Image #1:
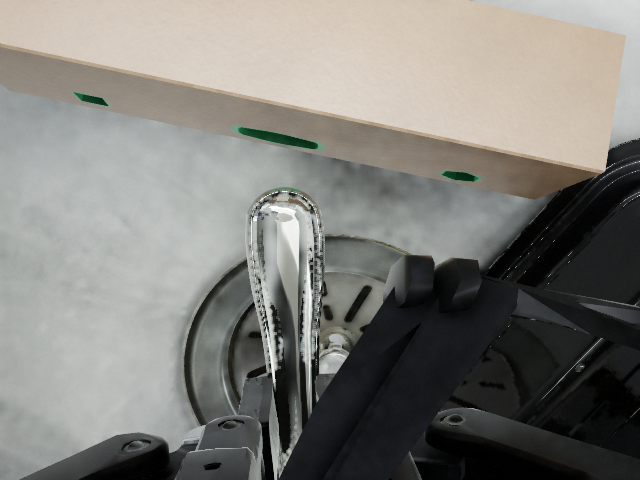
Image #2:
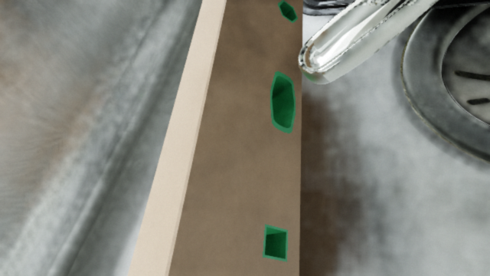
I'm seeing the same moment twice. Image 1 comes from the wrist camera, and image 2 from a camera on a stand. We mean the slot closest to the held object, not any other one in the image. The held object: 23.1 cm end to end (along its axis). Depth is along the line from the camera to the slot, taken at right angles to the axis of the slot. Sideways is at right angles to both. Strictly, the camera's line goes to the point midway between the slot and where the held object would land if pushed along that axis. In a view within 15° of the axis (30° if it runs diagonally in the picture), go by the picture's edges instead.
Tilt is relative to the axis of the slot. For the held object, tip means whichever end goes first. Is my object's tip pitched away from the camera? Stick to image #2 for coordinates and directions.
No.
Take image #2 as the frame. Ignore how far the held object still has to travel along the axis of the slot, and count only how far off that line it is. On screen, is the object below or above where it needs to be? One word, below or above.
above
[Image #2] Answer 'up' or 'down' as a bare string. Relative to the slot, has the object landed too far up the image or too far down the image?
up
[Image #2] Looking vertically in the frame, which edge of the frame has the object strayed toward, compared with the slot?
The top edge
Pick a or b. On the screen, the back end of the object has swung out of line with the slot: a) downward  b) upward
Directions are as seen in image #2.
b
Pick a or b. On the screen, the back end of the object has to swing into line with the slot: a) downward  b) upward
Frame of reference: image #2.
a
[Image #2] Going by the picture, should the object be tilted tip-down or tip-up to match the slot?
tip-up
